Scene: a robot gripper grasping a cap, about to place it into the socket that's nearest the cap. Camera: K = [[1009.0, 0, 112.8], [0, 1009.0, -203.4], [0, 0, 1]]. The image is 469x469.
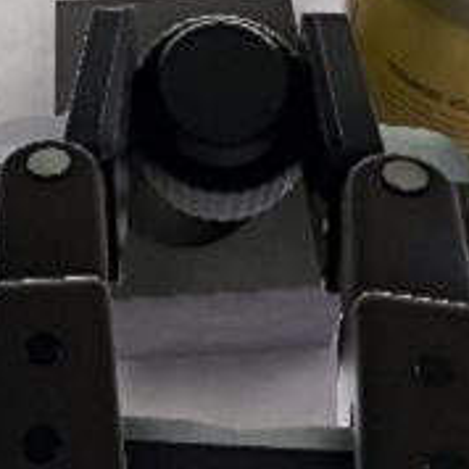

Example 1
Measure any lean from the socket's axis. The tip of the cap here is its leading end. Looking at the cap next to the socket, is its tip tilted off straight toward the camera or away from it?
Its tip is tilted off away from the camera.

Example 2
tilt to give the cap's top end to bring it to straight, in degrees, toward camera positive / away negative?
-8°

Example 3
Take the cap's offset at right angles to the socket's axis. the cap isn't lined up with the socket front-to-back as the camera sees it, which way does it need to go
back, away from the camera

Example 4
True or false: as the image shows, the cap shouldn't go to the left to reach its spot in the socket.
False

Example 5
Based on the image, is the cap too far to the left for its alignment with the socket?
No

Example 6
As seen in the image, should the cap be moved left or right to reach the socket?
Left
